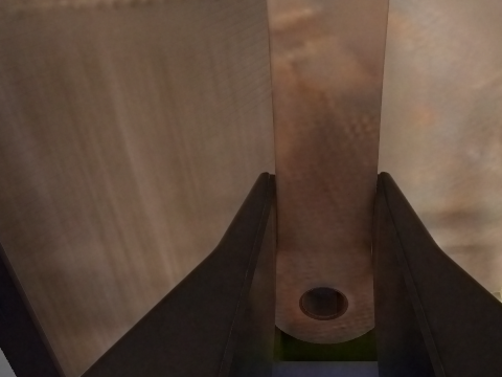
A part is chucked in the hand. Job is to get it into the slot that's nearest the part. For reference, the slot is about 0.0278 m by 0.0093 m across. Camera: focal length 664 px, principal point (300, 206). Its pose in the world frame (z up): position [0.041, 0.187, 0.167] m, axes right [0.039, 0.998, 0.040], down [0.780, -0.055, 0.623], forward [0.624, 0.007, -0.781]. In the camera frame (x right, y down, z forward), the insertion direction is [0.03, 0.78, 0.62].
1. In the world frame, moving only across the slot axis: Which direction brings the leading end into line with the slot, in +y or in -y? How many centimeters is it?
+y, 0.41 cm
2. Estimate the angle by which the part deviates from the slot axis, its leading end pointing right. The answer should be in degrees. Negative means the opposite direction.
-1
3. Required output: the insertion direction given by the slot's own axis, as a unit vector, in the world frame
[1.00, 0.00, 0.00]
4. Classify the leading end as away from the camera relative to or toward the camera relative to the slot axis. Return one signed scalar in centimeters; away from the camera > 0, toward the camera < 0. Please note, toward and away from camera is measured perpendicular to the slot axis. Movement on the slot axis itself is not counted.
0.26
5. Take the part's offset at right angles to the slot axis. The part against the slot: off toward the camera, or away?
away
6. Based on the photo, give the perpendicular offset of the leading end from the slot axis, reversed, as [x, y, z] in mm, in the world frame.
[0.0, 4.1, 2.9]
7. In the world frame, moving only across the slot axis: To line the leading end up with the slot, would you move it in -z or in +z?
+z
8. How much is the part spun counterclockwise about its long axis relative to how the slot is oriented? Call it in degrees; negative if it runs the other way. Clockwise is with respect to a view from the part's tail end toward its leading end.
-1
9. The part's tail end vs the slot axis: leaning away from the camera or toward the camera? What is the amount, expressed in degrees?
toward, 1 degree
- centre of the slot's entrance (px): (343, 344)
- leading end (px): (323, 332)
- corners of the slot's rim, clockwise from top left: (281, 327), (405, 327), (409, 361), (278, 361)
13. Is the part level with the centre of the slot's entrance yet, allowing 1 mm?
yes
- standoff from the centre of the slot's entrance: 0.09 cm
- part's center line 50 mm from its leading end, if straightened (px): (320, 140)
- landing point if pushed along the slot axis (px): (324, 334)
